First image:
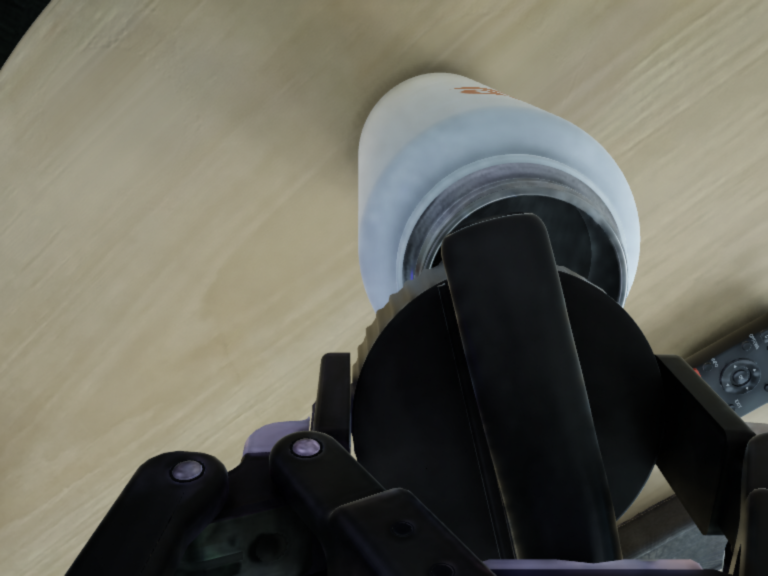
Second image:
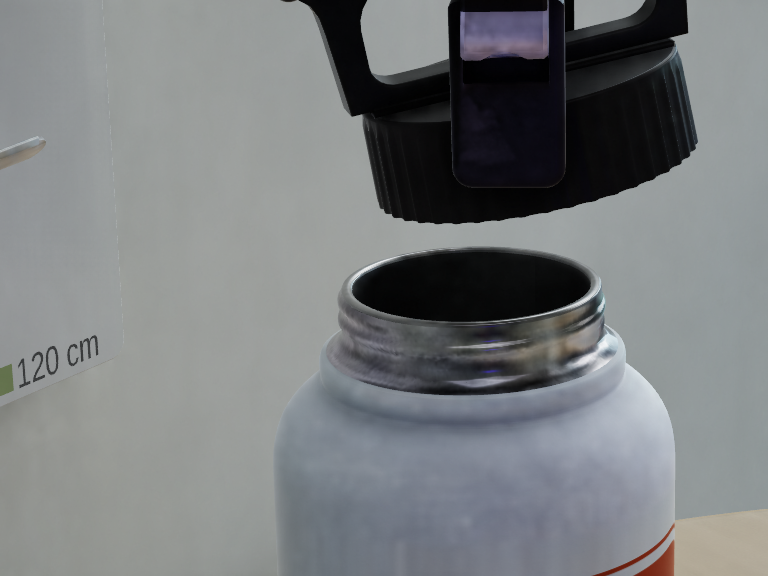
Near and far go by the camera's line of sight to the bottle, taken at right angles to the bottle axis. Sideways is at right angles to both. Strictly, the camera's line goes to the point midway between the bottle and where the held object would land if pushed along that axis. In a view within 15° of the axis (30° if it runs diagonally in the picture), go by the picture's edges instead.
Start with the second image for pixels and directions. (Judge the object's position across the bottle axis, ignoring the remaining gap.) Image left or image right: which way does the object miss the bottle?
Image right

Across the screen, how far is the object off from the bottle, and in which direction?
14.7 mm to the right

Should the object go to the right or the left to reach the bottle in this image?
The left

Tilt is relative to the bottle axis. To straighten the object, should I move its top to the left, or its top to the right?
Top to the right

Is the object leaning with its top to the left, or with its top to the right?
Top to the left

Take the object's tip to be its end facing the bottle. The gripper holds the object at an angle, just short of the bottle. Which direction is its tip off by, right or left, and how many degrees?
Right, 10 degrees

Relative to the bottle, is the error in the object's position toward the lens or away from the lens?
Toward the lens
